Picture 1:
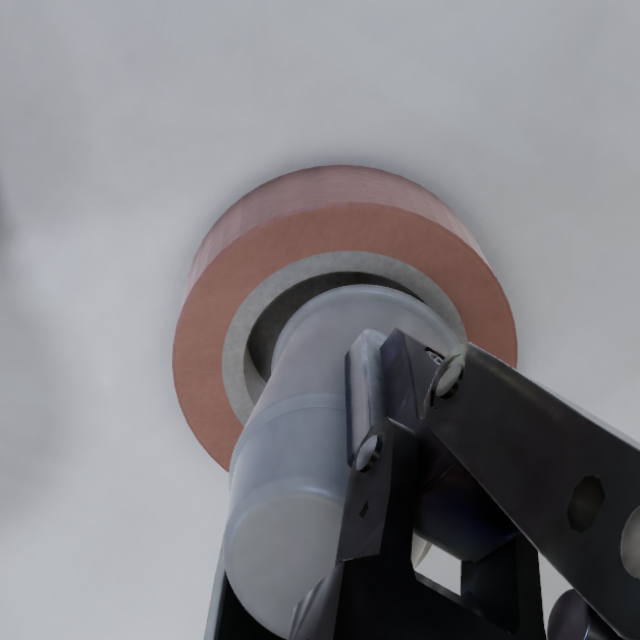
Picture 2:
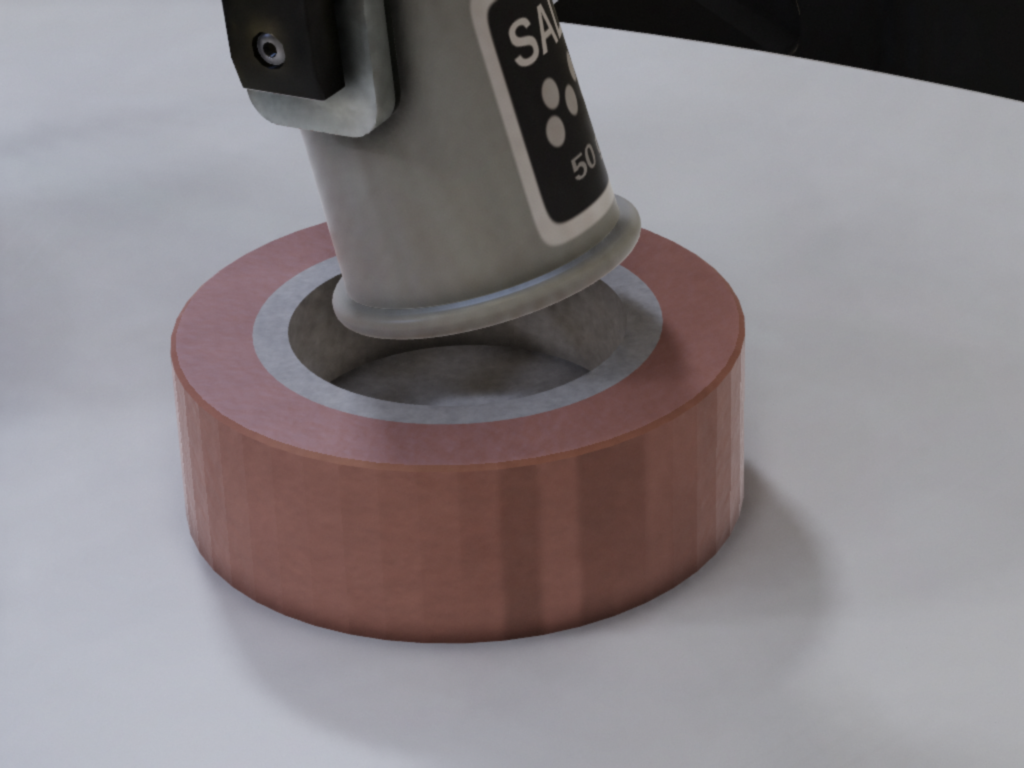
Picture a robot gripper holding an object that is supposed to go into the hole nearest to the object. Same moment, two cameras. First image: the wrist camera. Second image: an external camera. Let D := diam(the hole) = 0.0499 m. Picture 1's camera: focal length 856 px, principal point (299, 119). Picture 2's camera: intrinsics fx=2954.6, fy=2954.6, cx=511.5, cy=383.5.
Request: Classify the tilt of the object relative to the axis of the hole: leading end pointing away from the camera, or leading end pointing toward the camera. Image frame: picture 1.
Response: Away
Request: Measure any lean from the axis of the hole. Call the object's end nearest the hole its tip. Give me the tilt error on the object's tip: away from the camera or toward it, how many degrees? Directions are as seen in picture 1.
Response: Away from the camera, 9.7°
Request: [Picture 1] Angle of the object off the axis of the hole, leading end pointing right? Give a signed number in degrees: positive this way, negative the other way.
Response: 12.6
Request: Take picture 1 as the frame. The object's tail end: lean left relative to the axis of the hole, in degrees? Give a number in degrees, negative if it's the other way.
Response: 12.6
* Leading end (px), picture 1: (369, 377)
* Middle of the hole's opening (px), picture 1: (345, 365)
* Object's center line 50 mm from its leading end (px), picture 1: (332, 494)
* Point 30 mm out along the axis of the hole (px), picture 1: (357, 441)
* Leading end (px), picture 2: (490, 276)
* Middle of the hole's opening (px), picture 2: (457, 322)
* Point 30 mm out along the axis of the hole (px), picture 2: (449, 136)
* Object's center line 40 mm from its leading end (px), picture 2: (412, 19)
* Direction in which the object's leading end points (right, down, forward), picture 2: [0.27, 0.89, 0.35]
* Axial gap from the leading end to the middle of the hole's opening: 7.0 mm
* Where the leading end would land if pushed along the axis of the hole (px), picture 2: (492, 318)
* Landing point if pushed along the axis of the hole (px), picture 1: (366, 361)
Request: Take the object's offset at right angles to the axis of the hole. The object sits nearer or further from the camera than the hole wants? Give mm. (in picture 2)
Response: Further, 0.9 mm.
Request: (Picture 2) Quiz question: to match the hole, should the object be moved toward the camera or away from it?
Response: Toward it
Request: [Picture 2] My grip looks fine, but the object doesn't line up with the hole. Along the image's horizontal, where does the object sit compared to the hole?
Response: To the right of it.
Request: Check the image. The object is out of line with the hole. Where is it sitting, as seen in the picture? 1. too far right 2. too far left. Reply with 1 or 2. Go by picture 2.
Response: 1
